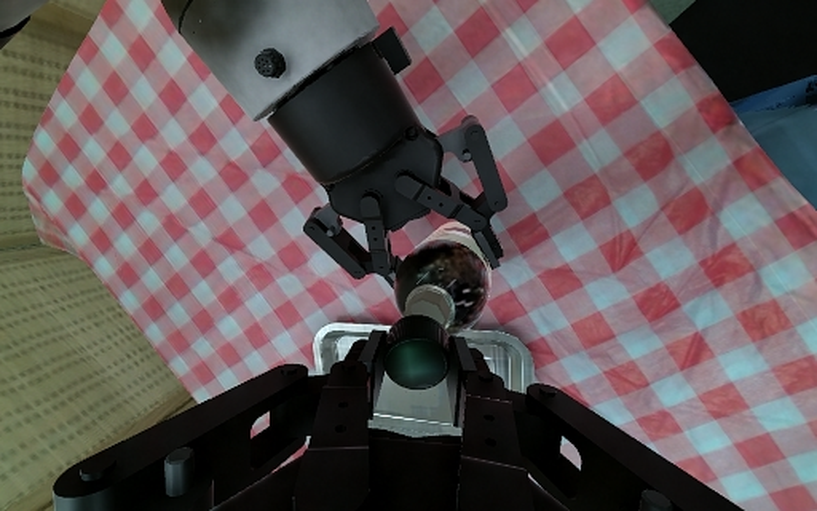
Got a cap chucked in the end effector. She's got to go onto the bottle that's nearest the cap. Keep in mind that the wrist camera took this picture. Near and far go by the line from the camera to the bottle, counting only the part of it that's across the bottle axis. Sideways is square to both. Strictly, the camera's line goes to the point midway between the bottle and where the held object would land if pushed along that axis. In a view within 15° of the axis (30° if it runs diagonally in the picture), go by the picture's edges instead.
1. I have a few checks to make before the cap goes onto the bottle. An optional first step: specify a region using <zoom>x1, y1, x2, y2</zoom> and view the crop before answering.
<zoom>340, 260, 500, 420</zoom>
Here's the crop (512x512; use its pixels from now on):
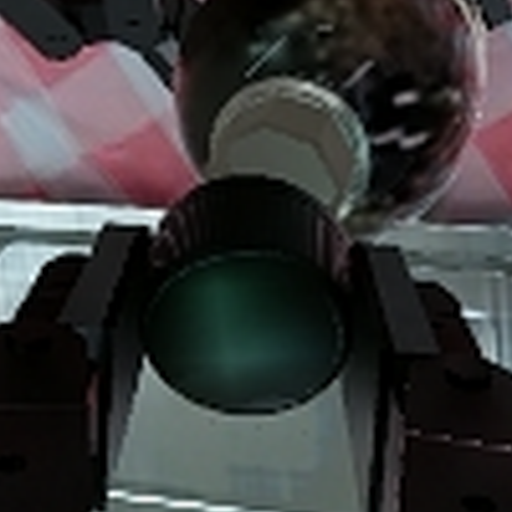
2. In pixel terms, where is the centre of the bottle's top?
(271, 191)
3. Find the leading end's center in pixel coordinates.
(249, 258)
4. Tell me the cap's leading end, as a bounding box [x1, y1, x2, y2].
[151, 173, 349, 338]
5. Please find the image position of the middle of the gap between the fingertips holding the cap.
(245, 315)
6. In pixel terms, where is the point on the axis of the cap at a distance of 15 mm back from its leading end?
(246, 326)
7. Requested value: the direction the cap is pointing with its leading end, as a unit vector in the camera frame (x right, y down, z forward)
[0.06, -0.37, 0.93]
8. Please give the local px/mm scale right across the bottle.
6.2
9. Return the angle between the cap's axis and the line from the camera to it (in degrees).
37°
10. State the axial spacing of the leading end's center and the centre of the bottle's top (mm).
17 mm
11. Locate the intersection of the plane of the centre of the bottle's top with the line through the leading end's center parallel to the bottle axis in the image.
(272, 211)
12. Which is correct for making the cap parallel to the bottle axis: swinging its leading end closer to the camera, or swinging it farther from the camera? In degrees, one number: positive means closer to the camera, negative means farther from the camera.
-4
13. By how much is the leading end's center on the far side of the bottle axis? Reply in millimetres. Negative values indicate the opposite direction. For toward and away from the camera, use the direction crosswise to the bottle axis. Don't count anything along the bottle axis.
3
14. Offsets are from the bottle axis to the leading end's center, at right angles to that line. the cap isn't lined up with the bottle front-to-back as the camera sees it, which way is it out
back, away from the camera
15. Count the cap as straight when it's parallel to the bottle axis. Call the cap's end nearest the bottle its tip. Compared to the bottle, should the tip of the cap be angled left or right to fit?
Right.
